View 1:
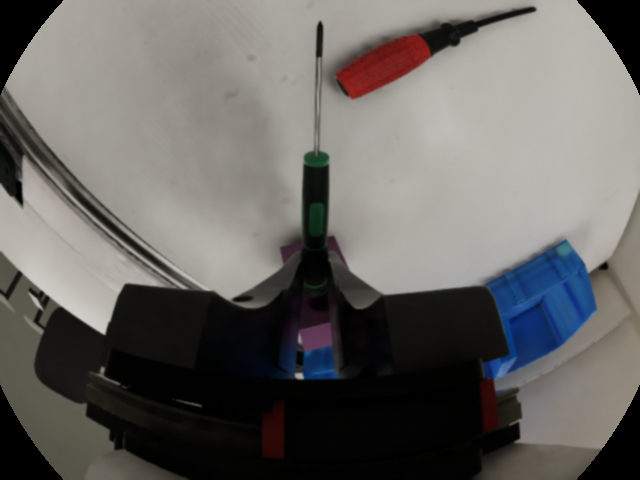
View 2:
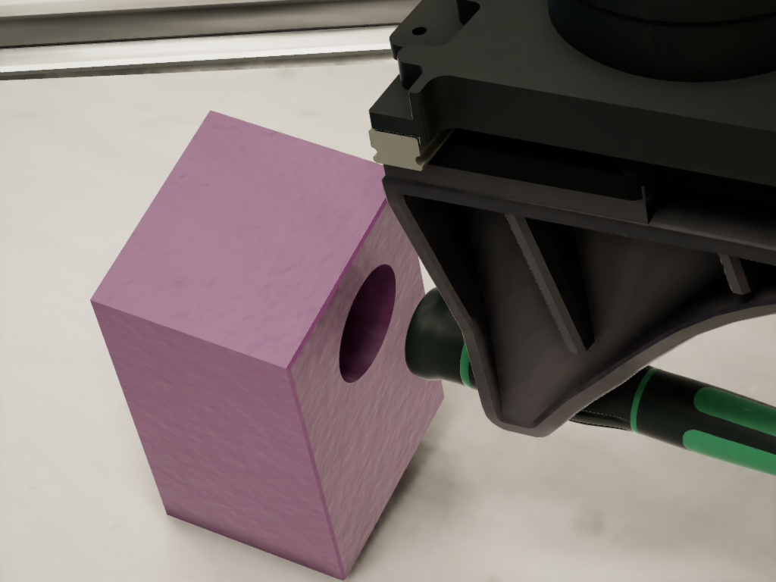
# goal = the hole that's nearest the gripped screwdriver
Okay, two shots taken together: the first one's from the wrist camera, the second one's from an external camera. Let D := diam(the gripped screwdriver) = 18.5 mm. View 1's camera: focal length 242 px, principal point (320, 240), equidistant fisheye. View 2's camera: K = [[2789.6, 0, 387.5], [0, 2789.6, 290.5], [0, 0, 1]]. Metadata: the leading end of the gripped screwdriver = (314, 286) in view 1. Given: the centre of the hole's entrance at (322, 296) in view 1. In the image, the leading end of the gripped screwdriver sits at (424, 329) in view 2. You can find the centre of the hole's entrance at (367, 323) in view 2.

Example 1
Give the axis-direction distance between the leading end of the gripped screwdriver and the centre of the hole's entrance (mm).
9.6 mm

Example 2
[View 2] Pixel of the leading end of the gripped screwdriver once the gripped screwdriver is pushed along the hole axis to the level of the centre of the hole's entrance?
(380, 314)

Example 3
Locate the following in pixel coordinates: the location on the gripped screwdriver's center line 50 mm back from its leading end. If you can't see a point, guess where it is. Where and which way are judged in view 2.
(656, 403)

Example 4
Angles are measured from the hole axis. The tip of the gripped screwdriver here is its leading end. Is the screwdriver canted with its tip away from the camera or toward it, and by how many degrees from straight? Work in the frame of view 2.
Tip away from the camera, 6°

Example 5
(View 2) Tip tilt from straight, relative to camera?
6° away from the camera.

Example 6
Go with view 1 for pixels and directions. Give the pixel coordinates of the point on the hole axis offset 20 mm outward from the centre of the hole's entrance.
(321, 279)

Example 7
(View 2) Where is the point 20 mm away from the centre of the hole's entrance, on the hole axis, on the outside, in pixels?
(460, 355)

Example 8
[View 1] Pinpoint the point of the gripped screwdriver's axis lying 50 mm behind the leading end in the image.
(314, 238)

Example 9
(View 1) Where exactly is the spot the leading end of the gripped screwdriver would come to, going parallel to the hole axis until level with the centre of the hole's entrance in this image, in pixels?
(314, 294)

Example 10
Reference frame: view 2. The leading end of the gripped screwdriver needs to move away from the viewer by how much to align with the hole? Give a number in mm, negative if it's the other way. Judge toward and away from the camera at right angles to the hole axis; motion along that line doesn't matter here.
-5.0

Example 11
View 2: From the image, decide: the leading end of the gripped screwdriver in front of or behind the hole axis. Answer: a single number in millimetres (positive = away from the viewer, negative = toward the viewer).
5.0

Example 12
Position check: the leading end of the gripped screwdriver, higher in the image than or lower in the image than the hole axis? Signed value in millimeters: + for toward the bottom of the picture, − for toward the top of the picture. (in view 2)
-2.5
